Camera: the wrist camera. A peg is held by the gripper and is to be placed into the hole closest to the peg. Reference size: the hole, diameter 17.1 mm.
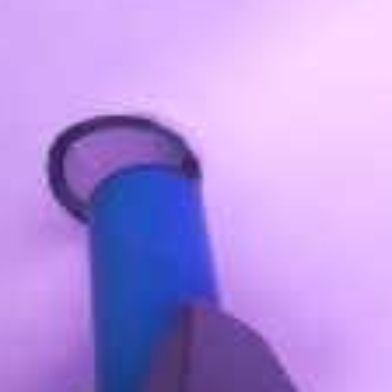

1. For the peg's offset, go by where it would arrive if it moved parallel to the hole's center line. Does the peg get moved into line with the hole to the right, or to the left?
left
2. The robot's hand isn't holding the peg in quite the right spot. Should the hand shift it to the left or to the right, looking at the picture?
It should shift it to the left.
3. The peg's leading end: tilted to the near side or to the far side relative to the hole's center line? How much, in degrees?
0°
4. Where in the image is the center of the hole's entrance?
(123, 175)
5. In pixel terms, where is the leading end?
(144, 205)
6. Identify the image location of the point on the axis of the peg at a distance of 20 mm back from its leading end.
(159, 331)
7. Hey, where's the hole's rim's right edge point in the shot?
(184, 184)
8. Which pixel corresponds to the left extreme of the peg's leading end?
(86, 204)
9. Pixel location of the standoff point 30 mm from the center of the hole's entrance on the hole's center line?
(95, 360)
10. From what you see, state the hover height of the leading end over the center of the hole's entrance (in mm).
5 mm
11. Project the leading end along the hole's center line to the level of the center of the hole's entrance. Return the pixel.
(148, 177)
